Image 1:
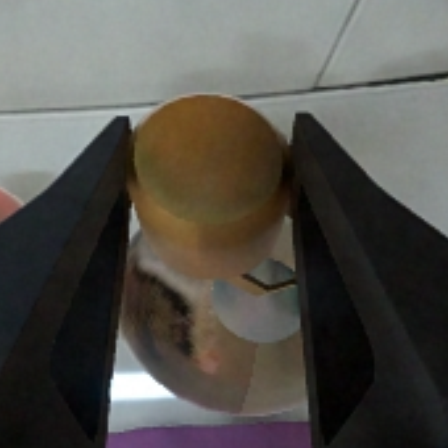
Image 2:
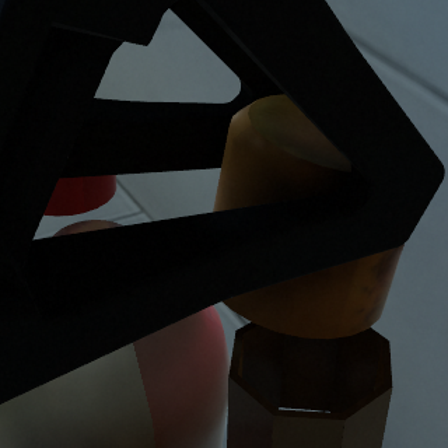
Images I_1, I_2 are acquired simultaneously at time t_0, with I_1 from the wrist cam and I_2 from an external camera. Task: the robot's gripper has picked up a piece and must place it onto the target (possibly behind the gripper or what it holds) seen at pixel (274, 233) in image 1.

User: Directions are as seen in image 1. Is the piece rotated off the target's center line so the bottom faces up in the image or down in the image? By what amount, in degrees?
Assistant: down, 11°
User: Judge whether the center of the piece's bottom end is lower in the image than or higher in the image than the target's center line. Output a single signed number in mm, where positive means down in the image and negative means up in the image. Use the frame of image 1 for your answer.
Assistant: -4.4
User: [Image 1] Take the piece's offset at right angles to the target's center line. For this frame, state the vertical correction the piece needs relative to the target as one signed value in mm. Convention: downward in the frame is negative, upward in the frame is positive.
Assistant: -4.4 mm
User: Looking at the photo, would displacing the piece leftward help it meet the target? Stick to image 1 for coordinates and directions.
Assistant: No
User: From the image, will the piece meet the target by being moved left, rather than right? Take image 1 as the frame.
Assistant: No
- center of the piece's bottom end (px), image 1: [211, 212]
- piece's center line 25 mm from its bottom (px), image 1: [215, 164]
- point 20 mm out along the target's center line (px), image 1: [288, 218]
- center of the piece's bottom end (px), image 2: [296, 279]
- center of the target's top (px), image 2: [312, 358]
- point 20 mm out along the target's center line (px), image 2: [322, 263]
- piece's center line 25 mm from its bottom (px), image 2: [331, 155]
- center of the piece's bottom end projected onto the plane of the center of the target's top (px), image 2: [294, 296]
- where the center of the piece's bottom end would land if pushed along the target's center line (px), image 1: [210, 216]
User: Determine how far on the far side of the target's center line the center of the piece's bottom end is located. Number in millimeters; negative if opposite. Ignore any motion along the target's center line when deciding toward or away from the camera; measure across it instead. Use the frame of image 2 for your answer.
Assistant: 15.5
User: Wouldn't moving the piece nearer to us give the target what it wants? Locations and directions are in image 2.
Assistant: Yes
